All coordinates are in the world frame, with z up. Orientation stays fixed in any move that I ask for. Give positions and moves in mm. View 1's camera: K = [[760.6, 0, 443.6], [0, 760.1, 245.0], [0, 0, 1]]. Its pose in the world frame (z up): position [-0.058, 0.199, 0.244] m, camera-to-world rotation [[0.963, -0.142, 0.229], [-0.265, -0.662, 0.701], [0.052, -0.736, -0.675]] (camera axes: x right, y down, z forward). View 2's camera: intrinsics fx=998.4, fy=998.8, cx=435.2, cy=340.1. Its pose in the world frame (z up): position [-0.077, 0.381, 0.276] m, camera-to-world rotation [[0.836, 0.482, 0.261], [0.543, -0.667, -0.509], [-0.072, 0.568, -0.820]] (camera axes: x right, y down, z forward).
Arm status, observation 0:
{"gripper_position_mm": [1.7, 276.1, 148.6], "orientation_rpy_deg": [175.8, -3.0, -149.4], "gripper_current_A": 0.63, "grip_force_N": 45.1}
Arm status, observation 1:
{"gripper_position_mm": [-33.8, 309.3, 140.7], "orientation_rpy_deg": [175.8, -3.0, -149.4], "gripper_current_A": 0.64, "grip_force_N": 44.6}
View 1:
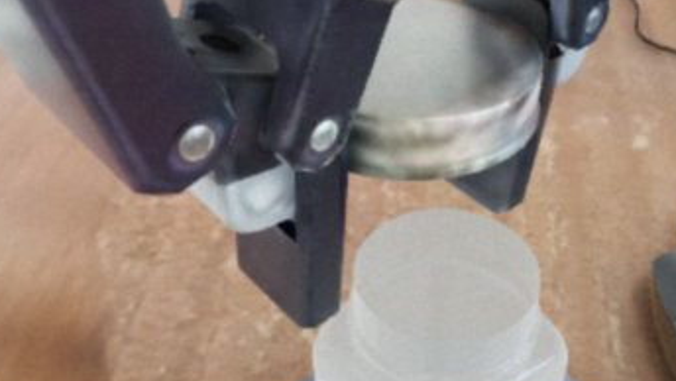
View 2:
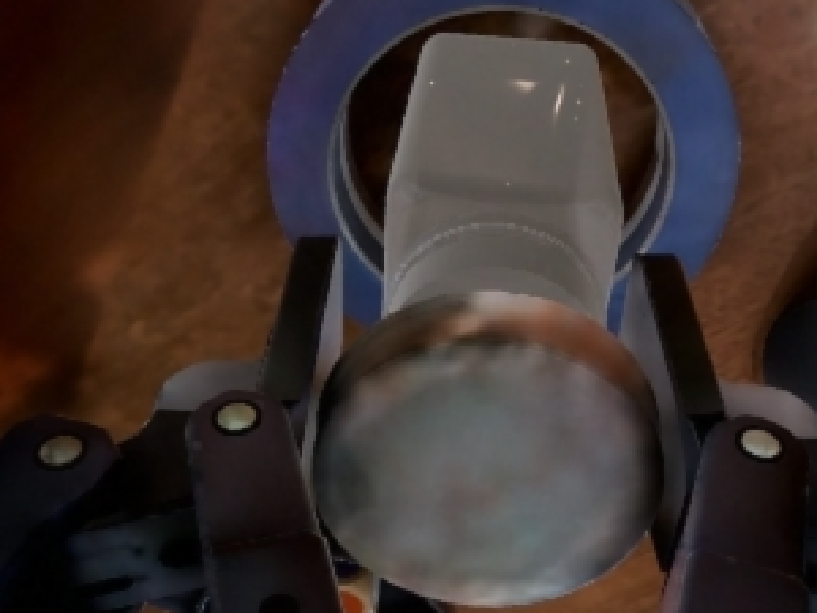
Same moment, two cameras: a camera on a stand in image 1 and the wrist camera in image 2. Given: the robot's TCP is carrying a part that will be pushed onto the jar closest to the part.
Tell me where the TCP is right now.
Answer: [-33.8, 309.3, 140.7]
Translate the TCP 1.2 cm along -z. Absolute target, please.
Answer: [-33.8, 309.3, 128.7]
